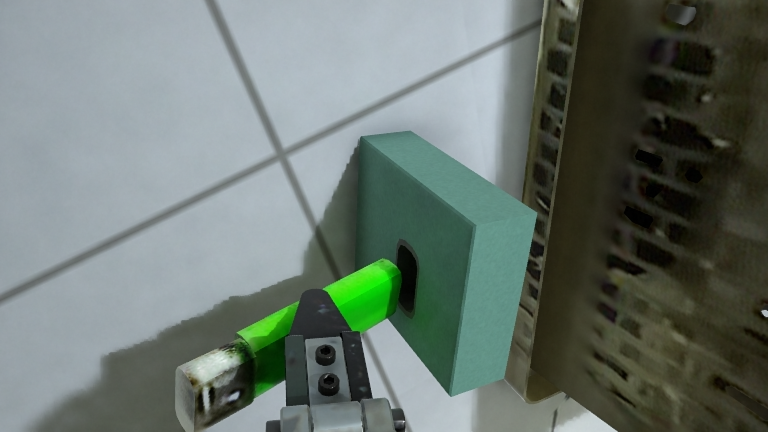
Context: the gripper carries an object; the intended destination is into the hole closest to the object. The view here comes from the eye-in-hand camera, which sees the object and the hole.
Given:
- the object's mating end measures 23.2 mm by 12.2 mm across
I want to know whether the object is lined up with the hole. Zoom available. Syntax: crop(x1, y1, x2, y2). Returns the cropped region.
crop(140, 52, 520, 432)
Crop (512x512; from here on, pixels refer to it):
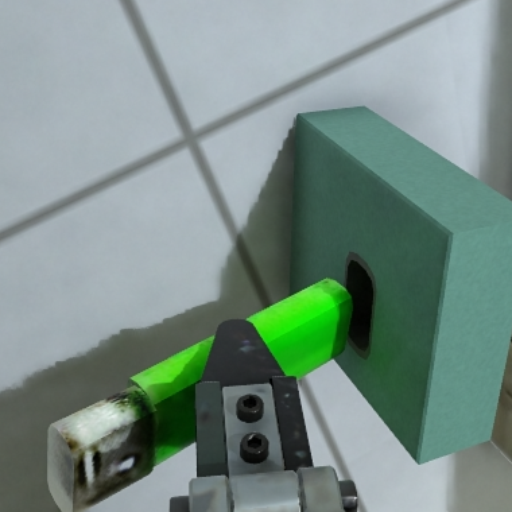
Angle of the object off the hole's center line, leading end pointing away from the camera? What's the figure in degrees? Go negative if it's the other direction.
13
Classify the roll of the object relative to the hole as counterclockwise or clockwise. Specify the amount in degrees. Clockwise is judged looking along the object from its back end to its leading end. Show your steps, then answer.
Across its leading end, its midline runs from (319, 305) to (348, 329)
Matched to the hole, that would run from (318, 307) to (349, 326)
So it's rolled about 8° clockwise
So: Clockwise, 8°
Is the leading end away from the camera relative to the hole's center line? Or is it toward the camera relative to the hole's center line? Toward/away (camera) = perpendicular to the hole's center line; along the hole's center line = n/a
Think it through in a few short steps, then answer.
Leading end at (333, 316), hole at (358, 305)
Gap along the axis ≈ 5.6 mm
Pushed straight in, it lands at (351, 312)
Its miss has a component of 8.0 px away from the camera
Scale that way ≈ 1.58 px/mm
Offset = 8.0 / 1.58 = 5.1 mm
So: Away
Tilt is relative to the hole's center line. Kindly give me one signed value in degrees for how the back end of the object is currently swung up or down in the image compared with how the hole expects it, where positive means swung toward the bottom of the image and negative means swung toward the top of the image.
+11°
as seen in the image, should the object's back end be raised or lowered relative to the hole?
it should be raised.
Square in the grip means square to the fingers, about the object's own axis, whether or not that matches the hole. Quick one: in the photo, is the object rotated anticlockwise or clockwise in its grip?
It's rotated clockwise in its grip.
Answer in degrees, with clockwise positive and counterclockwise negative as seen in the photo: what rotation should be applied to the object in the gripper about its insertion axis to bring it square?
-6°
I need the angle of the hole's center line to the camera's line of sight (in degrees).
64°
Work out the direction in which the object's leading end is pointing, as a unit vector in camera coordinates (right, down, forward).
[0.72, -0.30, 0.62]
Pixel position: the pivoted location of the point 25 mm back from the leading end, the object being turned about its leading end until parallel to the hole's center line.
(248, 337)
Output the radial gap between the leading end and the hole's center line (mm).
5.2 mm
